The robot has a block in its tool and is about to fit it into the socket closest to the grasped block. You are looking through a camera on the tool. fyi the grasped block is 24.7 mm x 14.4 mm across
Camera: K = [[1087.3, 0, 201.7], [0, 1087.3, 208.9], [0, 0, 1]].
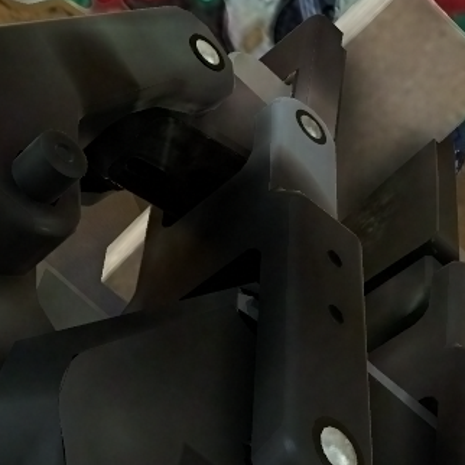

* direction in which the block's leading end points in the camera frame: [-0.69, 0.67, 0.28]
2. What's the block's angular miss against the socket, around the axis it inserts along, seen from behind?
2.5 degrees counterclockwise
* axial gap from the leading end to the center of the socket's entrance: 10.8 mm
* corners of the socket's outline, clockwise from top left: (45, 267), (148, 355), (140, 402), (29, 308)
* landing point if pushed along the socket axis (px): (113, 339)
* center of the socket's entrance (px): (92, 333)
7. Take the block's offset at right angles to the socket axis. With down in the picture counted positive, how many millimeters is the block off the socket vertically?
3.6 mm
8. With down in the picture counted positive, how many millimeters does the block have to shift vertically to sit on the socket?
-3.6 mm
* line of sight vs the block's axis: 68.3°
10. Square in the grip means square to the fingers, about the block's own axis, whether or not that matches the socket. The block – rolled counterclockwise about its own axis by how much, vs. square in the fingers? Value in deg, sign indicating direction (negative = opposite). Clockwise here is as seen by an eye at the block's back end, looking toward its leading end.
-1.6
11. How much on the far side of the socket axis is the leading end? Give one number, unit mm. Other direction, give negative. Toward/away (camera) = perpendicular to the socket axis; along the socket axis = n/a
+4.8
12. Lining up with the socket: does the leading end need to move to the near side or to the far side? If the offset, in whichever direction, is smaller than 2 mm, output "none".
near side
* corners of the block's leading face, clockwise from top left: (105, 248), (198, 325), (198, 363), (99, 282)
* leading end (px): (151, 305)
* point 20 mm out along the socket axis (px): (165, 265)
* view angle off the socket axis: 63.9°
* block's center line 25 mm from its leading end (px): (243, 217)
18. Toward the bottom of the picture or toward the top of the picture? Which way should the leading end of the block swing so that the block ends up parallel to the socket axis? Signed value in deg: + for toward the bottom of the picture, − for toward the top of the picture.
-0.9
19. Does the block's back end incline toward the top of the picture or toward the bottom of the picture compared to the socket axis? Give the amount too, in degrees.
0.9° up
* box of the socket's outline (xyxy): [29, 267, 148, 402]
